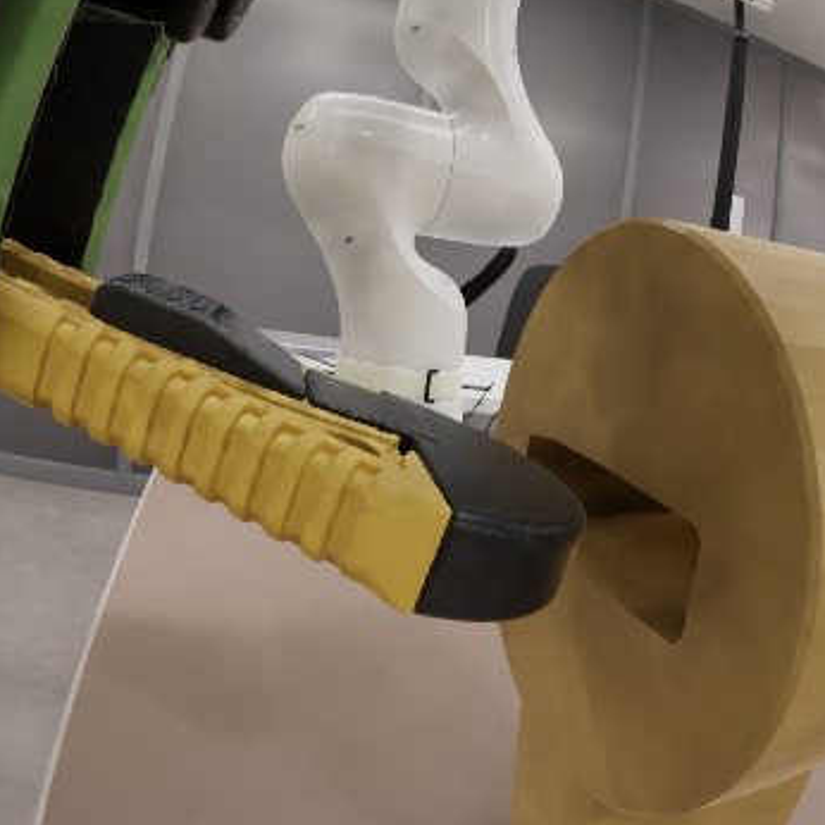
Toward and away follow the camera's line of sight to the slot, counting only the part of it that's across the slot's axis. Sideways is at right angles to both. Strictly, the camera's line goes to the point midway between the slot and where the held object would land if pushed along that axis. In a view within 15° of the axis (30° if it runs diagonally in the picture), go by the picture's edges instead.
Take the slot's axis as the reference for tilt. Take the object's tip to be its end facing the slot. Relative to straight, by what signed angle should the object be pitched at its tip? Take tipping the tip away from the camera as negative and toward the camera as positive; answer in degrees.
+5°
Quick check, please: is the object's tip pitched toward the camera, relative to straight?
No
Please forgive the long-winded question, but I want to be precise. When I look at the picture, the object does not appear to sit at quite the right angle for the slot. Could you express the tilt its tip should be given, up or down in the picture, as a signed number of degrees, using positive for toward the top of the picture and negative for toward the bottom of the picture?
+13°
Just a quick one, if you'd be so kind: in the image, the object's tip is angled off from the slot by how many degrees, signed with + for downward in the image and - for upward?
+13°
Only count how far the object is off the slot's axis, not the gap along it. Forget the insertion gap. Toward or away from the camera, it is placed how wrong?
Too much toward the camera
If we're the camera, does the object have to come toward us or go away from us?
away from us
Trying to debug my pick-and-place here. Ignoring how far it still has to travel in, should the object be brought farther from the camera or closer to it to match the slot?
Farther
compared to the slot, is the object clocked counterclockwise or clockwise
clockwise
